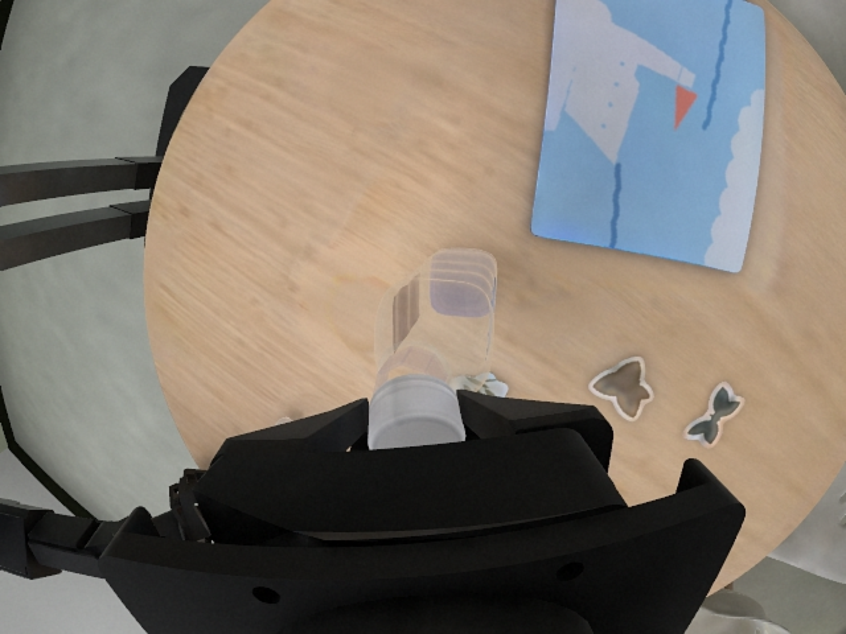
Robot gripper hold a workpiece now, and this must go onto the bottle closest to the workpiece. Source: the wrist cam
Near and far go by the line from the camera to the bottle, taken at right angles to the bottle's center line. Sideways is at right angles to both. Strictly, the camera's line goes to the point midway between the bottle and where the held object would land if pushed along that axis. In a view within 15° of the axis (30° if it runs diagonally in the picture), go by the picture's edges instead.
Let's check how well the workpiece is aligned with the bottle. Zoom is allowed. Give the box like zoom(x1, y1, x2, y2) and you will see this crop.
zoom(360, 340, 510, 490)
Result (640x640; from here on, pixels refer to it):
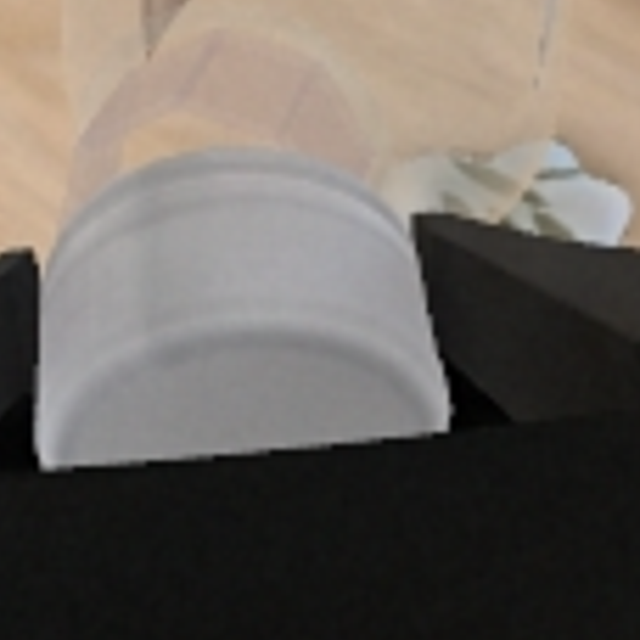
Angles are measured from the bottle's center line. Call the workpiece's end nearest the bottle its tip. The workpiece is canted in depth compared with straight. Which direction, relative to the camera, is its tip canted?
Toward the camera
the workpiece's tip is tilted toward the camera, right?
yes
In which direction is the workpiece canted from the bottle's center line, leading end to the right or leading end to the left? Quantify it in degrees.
21° left
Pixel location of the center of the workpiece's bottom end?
[230, 273]
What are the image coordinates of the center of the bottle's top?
[197, 234]
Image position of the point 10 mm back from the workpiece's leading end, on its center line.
[237, 357]
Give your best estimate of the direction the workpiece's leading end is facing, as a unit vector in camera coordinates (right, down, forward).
[-0.08, -0.54, 0.84]
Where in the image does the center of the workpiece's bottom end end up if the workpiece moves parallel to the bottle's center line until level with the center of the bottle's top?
[244, 241]
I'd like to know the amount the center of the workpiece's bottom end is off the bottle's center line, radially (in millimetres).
4
